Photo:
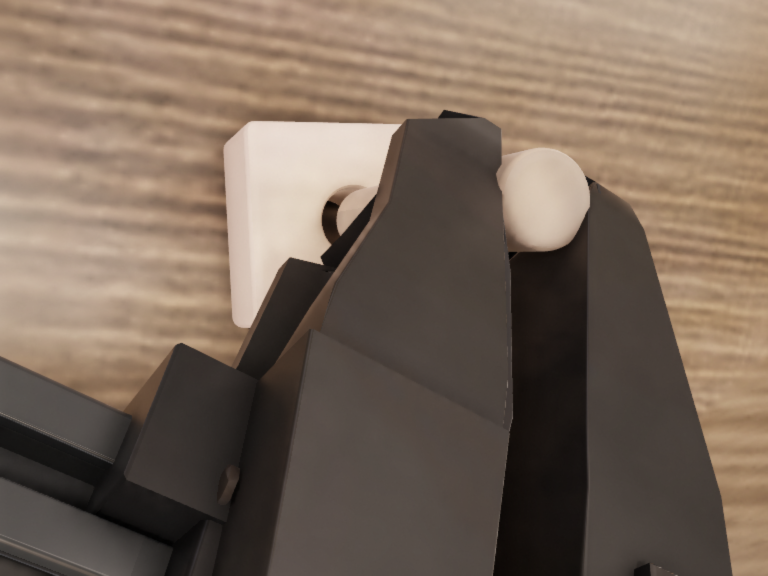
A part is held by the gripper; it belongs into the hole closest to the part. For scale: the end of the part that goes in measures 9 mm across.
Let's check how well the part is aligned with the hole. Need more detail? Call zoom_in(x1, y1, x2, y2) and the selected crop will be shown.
zoom_in(280, 140, 430, 290)
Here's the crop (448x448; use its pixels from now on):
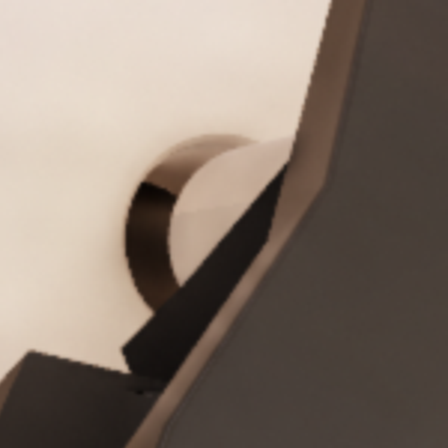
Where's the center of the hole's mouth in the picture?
[228, 241]
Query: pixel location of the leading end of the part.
[259, 242]
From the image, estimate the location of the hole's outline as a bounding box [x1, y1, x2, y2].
[127, 135, 326, 346]
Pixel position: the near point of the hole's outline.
[131, 270]
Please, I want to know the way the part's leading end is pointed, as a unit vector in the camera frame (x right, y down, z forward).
[-0.33, -0.02, 0.94]
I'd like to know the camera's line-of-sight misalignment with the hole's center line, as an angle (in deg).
21 deg
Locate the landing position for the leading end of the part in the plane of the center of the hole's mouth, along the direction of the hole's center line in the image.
[243, 247]
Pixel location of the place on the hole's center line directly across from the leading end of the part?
[243, 236]
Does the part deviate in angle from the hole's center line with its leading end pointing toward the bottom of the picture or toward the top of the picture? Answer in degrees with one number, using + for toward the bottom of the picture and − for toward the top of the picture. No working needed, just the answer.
-2
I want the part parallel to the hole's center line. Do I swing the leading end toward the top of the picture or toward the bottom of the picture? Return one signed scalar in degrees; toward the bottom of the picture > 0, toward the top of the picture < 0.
2
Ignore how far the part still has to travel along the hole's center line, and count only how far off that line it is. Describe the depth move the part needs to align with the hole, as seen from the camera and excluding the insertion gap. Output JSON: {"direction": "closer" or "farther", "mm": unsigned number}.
{"direction": "closer", "mm": 0.7}
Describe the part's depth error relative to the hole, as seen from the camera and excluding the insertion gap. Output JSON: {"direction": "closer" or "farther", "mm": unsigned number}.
{"direction": "farther", "mm": 0.7}
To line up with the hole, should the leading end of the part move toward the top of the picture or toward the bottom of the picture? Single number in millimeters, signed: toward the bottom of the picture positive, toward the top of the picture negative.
-0.5
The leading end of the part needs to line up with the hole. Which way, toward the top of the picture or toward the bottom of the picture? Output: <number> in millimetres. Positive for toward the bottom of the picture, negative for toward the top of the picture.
-0.5
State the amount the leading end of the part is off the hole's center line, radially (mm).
0.8 mm
